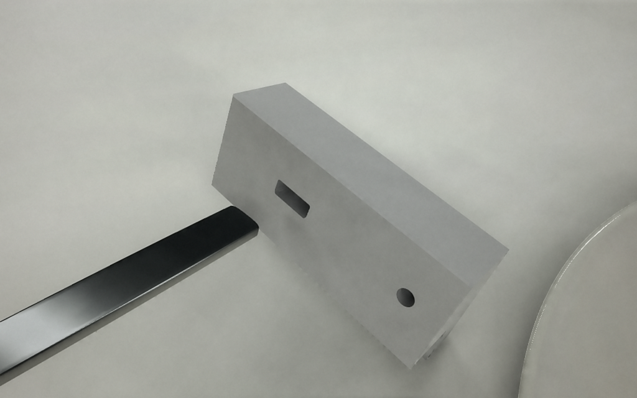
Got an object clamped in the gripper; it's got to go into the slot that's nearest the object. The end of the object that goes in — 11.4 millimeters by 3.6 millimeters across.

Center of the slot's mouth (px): (291,199)
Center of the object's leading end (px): (246,219)
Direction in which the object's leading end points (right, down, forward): [0.61, -0.37, 0.70]
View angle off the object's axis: 53.8°
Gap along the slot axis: 16 mm
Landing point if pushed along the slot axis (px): (285,200)

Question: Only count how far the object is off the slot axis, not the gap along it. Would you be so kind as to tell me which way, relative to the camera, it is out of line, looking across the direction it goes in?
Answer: Away from the camera

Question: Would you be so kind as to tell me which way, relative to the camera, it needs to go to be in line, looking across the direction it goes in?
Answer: Toward the camera

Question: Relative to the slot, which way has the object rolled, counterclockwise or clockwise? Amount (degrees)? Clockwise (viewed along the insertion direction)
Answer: 2.9° counterclockwise

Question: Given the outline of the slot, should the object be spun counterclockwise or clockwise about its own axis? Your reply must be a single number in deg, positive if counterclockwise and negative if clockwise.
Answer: -2.9

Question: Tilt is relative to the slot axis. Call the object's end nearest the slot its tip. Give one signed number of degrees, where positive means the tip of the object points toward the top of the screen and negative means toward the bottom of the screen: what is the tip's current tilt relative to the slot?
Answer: 3.6

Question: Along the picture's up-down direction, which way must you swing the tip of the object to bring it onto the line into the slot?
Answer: Downward
